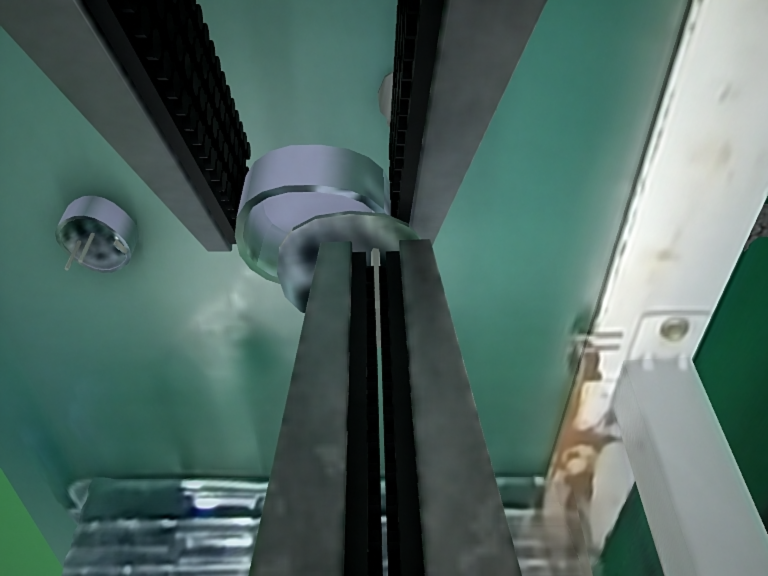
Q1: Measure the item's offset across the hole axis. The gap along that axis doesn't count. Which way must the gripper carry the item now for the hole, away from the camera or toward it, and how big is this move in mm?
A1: Away from the camera, 2.3 mm.
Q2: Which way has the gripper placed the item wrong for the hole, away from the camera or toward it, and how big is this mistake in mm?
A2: Toward the camera, 2.3 mm.
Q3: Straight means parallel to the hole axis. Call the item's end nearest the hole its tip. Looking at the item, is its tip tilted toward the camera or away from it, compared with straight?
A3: away
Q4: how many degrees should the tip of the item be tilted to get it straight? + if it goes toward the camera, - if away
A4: +11°
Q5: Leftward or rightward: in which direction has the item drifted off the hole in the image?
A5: Rightward
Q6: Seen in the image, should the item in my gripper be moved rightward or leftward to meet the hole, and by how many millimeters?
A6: Leftward, 6.5 mm
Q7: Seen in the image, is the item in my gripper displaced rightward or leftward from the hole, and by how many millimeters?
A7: Rightward, 6.5 mm
